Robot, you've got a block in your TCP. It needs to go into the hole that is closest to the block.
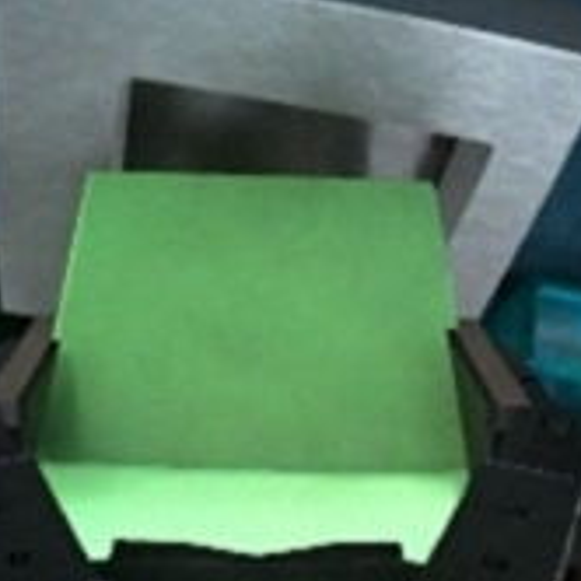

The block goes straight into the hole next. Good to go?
Not yet. Roll the block 9° clockwise, as seen from its back end. Shift the block 4.8 mm to the right and 10.4 mm toward the viewer. Then slide it straight in.
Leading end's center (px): x=257, y=270
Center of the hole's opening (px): x=281, y=227
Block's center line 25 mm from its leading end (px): x=251, y=361
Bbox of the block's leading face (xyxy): [84, 165, 434, 352]
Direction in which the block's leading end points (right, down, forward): [0.04, -0.72, 0.70]
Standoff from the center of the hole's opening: 3.5 mm
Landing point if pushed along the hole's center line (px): x=258, y=258
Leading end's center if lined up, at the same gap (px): x=280, y=239
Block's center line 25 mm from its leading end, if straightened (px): x=251, y=359
